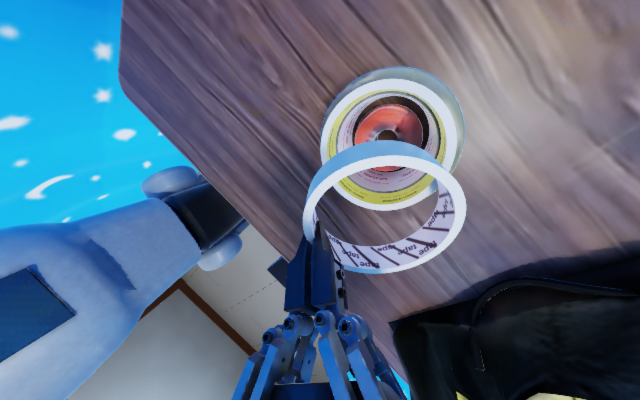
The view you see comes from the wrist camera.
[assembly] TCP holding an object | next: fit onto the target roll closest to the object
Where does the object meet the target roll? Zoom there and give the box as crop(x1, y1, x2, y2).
crop(180, 0, 560, 380)
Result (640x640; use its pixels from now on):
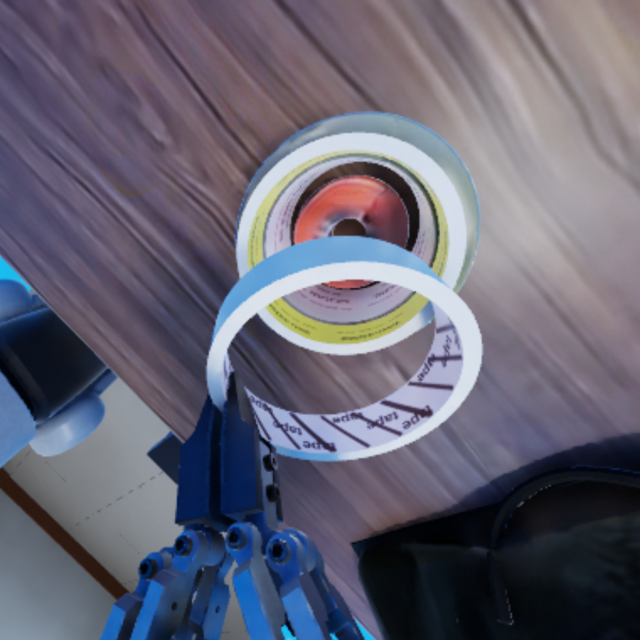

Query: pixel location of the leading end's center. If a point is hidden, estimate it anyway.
[326, 348]

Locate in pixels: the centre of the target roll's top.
[336, 259]

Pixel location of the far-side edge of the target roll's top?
[305, 348]

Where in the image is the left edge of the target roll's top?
[237, 231]

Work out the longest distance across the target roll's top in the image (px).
235 px

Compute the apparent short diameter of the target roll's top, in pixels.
216 px

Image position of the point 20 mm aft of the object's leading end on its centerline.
[334, 380]

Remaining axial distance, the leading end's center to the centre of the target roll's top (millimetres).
Unclear from nearly end-on: probably 17 to 34 mm. A side view would help.

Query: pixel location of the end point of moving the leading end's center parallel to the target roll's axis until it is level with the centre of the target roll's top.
[332, 327]

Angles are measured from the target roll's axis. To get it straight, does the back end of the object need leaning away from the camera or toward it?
Toward the camera

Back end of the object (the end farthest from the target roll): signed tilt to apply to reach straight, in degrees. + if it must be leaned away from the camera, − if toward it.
-6°

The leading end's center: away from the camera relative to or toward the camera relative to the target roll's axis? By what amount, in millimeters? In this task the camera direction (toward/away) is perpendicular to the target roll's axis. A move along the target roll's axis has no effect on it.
away, 32 mm

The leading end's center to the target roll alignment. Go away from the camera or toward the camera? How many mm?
toward, 32 mm

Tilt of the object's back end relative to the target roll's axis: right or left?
right

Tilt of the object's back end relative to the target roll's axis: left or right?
right

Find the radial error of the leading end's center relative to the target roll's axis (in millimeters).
33 mm
